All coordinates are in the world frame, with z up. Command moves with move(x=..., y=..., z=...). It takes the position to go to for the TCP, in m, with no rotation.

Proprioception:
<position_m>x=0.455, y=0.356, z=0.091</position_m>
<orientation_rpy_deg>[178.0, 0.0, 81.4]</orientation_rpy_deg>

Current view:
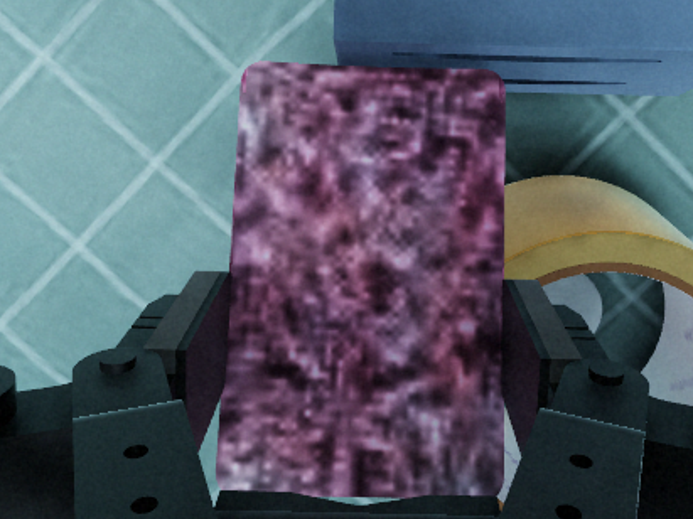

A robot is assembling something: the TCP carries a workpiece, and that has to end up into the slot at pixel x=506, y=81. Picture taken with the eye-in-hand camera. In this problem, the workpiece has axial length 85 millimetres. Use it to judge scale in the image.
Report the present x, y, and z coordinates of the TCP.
x=0.455, y=0.356, z=0.091
